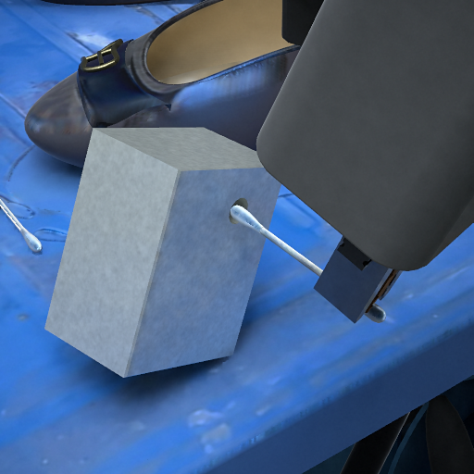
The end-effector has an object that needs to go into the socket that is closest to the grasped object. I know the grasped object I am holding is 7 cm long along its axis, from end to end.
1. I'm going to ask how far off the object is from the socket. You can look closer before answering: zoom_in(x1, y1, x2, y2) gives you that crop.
zoom_in(150, 110, 310, 270)
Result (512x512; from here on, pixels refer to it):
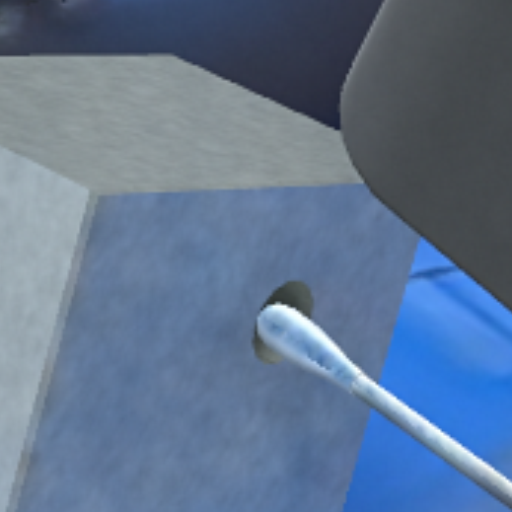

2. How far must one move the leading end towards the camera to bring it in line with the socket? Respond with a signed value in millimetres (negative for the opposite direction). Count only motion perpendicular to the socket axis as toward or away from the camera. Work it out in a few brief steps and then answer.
Leading end at x=265, y=316, socket at x=283, y=322
Gap along the axis ≈ 4.1 mm
Pushed straight in, it lands at x=234, y=301
Its miss has a component of 52.9 px nearer to the camera
Scale that way ≈ 5.76 px/mm
Offset = 52.9 / 5.76 = 9.2 mm
=> -9.2

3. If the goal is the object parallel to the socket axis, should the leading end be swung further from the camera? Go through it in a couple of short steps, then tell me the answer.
If it were straight, the object would be seen about 55° from end-on
It's seen about 47° from end-on
Its rear end leans 55 - 47 = 8° nearer to the camera, so its leading end points further from the camera
=> No

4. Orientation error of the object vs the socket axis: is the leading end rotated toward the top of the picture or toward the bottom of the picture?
Up

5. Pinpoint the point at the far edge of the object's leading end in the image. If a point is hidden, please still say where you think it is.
x=277, y=322

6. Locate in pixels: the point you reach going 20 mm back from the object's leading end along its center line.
x=391, y=407

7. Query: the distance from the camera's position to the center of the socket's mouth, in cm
45.3 cm

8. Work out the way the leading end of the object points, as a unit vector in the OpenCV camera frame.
[-0.60, -0.45, 0.67]

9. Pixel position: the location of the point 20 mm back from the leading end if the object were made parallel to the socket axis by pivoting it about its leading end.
x=420, y=393
